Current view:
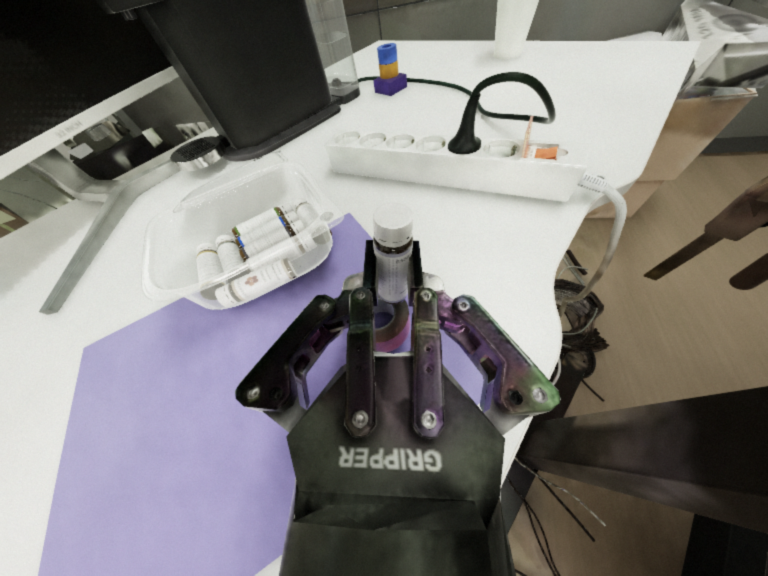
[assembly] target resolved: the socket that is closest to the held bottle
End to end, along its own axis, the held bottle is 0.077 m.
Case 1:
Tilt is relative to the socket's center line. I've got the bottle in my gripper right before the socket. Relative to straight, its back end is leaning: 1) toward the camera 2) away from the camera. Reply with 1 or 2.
1
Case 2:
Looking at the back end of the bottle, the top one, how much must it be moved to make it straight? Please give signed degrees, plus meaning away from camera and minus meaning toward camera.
+2°
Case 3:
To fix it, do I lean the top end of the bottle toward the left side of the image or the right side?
Left side
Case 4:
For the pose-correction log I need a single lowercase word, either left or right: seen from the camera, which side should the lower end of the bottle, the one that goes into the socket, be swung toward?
right
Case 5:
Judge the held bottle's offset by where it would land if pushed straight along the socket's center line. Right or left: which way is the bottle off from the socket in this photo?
It's off to the right.
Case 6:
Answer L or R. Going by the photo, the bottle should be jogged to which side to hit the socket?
L
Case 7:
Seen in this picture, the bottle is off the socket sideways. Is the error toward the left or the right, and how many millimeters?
Toward the right, 16 mm
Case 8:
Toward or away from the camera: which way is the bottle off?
Away from the camera
